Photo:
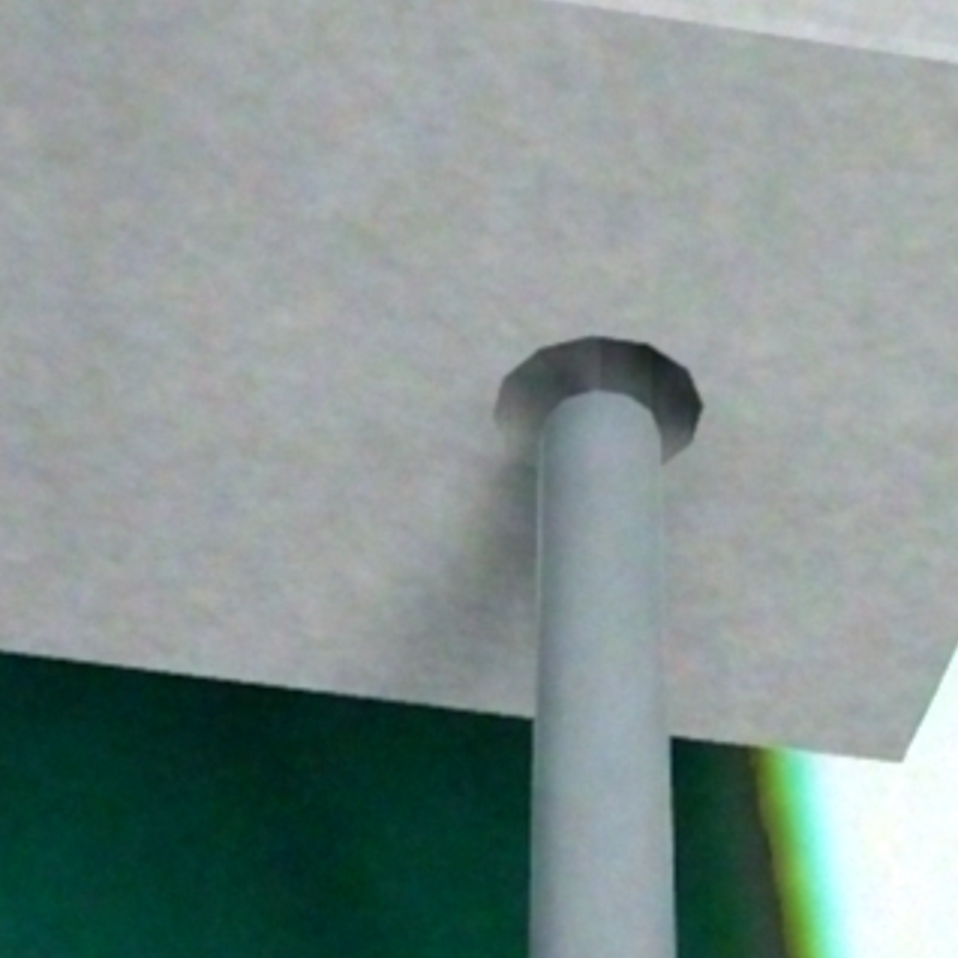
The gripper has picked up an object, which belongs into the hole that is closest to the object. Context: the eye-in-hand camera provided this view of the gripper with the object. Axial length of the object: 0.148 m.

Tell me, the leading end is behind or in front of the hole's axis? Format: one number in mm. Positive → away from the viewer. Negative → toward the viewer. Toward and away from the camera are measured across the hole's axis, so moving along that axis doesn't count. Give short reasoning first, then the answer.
Leading end at x=599, y=438, hole at x=597, y=411
Gap along the axis ≈ 2.1 mm
Pushed straight in, it lands at x=599, y=412
Its miss has a component of 0.8 px away from the viewer
Scale that way ≈ 12.04 px/mm
Offset = 0.8 / 12.04 = 0.1 mm
Final answer: 0.1
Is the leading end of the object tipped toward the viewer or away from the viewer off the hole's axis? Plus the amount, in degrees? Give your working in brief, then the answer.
Leading end at x=599, y=438
30 mm back along its center line: x=601, y=806
If it were straight, that would be at x=605, y=858
The difference has a component of 47.4 px toward the viewer
At about 11.61 px/mm, that's 47.4 / 11.61 = 4.1 mm
Its back end leans asin(4.1 / 30) = 8° that way, so its leading end points away from the viewer
Final answer: 8 deg away
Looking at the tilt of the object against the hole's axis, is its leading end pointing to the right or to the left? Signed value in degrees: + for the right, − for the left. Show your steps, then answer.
Leading end at x=599, y=438
30 mm back along its center line: x=601, y=806
If it were straight, that would be at x=605, y=858
The difference has a component of 3.3 px to the left
At about 19.56 px/mm, that's 3.3 / 19.56 = 0.2 mm
Its back end leans asin(0.2 / 30) = 0° that way
Final answer: 0
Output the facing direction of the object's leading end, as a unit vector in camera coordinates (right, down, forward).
[0.04, -0.69, 0.73]
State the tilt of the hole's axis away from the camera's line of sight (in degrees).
46
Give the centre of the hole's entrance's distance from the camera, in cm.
17.7 cm
